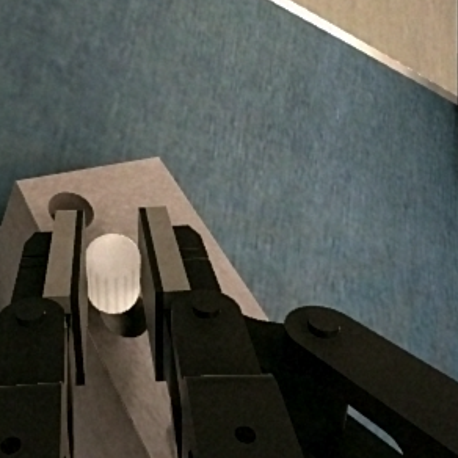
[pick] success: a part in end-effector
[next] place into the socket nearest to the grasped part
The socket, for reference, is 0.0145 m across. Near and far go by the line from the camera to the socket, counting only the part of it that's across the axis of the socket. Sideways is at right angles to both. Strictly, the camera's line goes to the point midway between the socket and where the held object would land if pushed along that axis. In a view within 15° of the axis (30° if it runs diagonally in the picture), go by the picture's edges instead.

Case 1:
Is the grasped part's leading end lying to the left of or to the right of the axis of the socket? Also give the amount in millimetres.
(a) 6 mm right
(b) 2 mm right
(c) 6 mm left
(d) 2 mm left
c

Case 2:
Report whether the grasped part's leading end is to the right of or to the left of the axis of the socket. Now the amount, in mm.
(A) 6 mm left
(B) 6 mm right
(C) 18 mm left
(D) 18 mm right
A

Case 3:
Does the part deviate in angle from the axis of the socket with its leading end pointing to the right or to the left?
Right

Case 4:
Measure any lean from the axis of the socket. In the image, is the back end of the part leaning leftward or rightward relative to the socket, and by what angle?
Leftward, 16°

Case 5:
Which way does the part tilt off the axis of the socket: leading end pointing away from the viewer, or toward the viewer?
Away

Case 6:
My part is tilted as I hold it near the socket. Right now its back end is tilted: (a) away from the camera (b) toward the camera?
b

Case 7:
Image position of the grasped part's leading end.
[113, 292]

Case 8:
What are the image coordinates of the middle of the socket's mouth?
[125, 312]

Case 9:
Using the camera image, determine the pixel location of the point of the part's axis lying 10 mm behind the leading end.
[112, 272]

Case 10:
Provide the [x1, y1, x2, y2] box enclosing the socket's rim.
[100, 288, 150, 337]

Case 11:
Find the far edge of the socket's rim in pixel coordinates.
[137, 294]

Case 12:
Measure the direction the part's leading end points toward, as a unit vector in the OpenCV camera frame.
[0.03, 0.67, 0.74]

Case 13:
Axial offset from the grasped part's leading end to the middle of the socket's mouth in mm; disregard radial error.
4 mm

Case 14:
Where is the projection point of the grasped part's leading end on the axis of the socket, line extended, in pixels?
[130, 304]

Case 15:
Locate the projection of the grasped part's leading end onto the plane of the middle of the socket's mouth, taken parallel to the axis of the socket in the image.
[108, 300]
